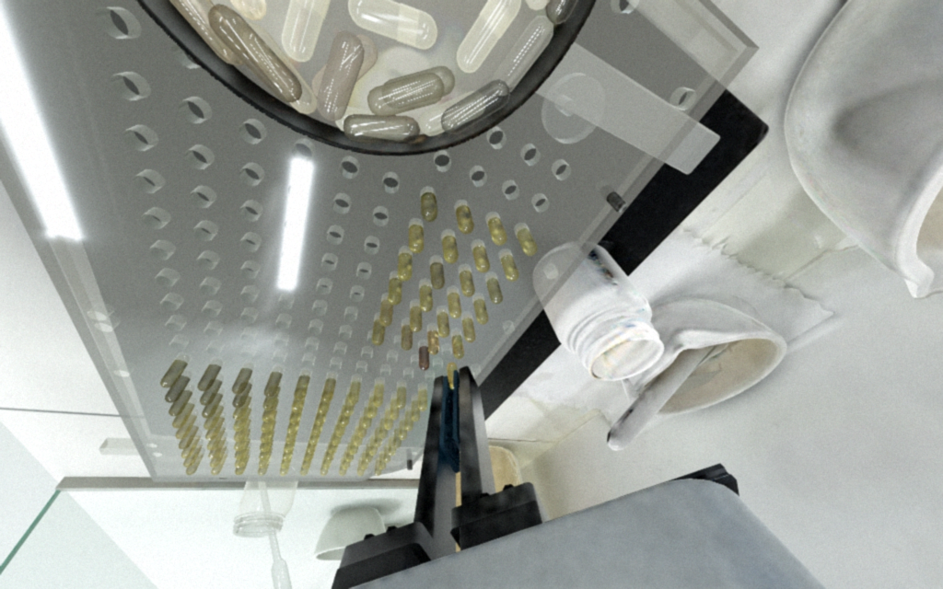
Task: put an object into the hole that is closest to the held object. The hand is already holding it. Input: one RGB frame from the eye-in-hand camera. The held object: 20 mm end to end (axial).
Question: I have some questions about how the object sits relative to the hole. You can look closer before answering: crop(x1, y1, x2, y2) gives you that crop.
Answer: crop(390, 320, 490, 420)
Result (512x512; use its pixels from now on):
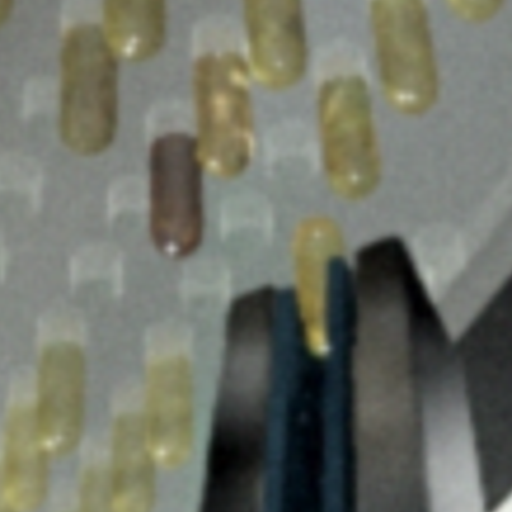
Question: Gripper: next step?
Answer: Tilt the object's tail end 9° away from the viewer, pivoting on its leading end. Shift the object 2.0 mm to the left and 2.3 mm toward the viewer. Then guide it straight in.
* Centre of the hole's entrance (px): (293, 170)
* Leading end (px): (315, 223)
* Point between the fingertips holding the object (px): (346, 333)
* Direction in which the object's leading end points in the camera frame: [-0.15, -0.55, 0.82]
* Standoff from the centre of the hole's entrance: 6.4 mm
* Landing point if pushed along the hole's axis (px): (310, 179)
